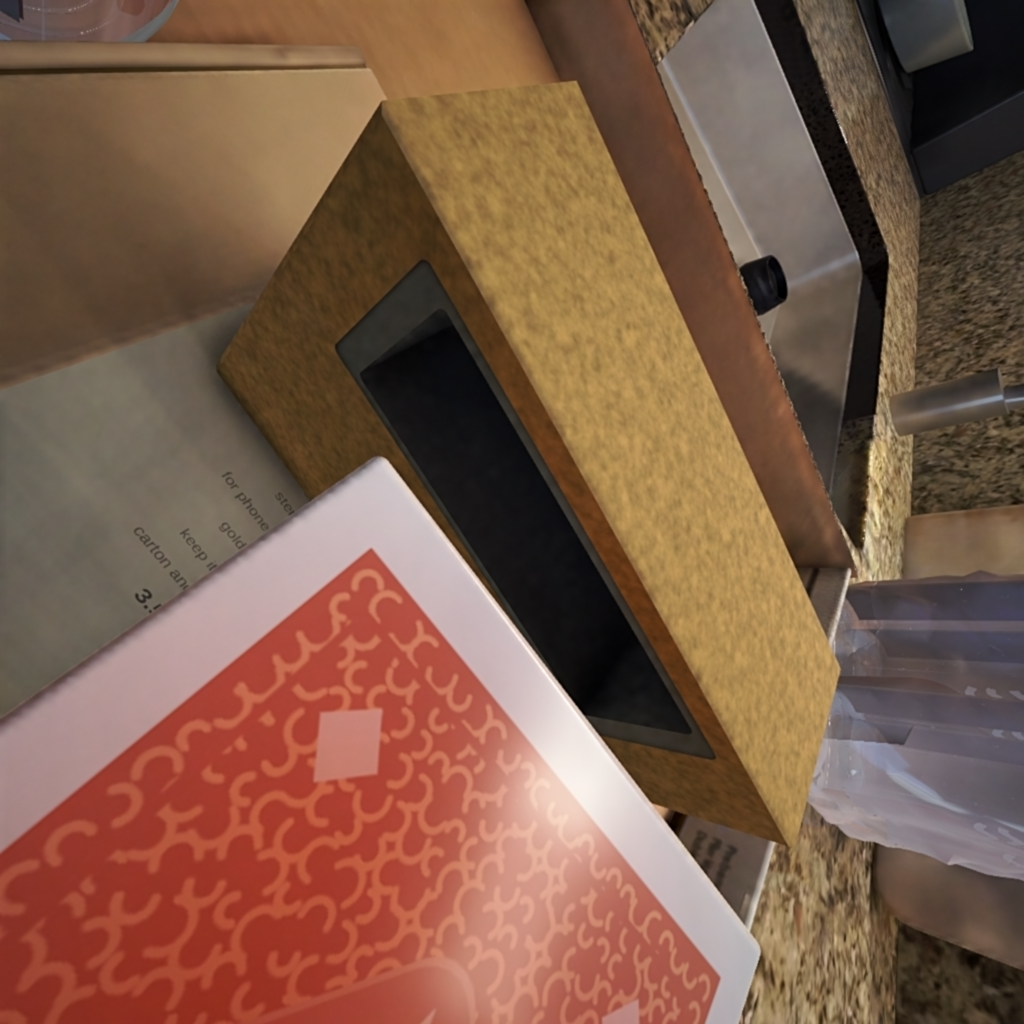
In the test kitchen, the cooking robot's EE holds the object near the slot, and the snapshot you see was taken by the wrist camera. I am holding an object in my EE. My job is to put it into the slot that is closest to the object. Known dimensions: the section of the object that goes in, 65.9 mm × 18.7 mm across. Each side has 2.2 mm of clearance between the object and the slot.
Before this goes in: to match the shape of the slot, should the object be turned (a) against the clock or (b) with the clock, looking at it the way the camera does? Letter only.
b
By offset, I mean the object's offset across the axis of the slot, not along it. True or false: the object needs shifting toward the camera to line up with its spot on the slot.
False
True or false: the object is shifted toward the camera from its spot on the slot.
True
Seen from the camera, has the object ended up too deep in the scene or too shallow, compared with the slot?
Too shallow
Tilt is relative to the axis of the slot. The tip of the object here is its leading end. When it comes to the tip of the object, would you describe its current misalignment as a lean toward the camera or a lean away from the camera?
Toward
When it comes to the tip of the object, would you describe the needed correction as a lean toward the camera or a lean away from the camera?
Away
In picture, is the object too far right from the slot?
Yes
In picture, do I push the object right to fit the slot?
No
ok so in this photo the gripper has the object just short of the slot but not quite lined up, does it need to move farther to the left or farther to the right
farther to the left
